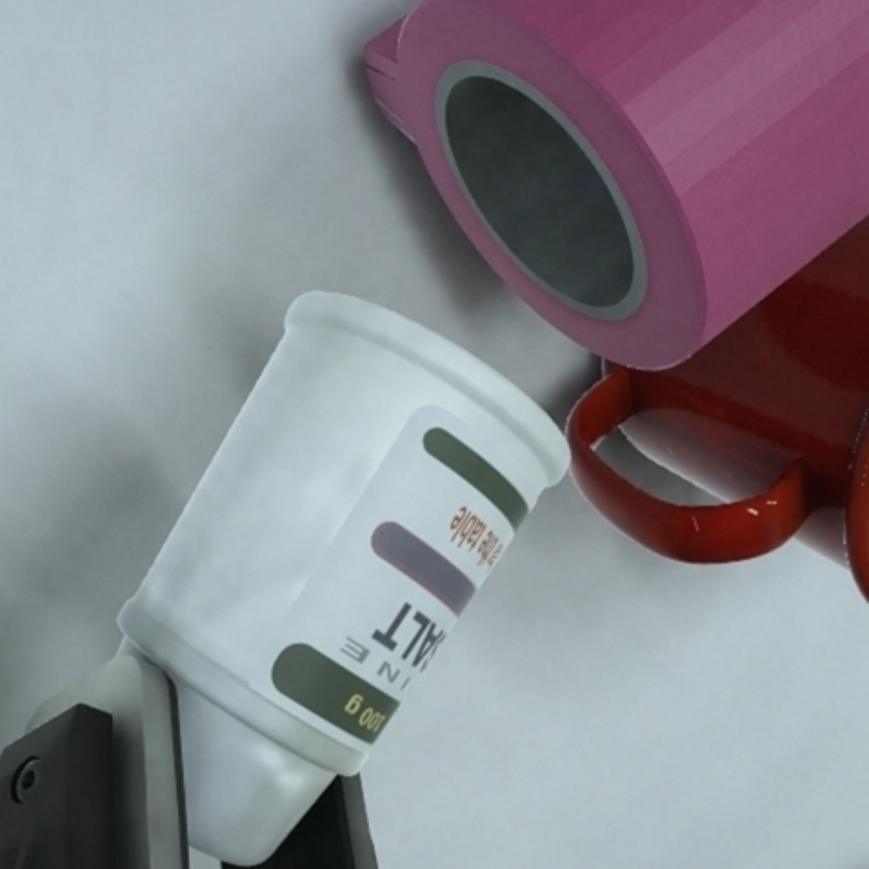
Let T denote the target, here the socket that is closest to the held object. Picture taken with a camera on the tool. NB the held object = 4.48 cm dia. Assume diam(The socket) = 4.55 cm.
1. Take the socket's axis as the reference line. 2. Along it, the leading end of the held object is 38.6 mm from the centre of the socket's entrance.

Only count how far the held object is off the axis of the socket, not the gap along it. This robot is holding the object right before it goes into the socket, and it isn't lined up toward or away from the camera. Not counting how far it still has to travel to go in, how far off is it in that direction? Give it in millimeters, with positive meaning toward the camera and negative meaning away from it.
+22 mm
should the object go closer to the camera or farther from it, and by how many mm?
farther from the camera, 22 mm
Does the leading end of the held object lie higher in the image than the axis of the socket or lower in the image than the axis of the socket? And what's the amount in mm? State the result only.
Lower, 13 mm
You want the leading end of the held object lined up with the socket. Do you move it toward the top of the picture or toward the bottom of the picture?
Up
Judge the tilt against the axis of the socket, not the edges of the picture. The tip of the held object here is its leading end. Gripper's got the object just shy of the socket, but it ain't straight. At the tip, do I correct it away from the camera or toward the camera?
Toward
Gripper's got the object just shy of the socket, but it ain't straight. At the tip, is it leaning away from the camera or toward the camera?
Away
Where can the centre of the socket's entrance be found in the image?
(533, 196)
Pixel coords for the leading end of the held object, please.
(431, 379)
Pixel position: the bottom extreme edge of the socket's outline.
(616, 304)
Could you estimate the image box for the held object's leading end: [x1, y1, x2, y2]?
[301, 283, 573, 467]
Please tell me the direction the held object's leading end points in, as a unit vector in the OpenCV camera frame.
[0.55, -0.82, 0.16]
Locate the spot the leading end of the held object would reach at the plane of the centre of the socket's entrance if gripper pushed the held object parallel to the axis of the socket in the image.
(635, 222)
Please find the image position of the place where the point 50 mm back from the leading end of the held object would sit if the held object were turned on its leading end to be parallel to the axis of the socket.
(148, 598)
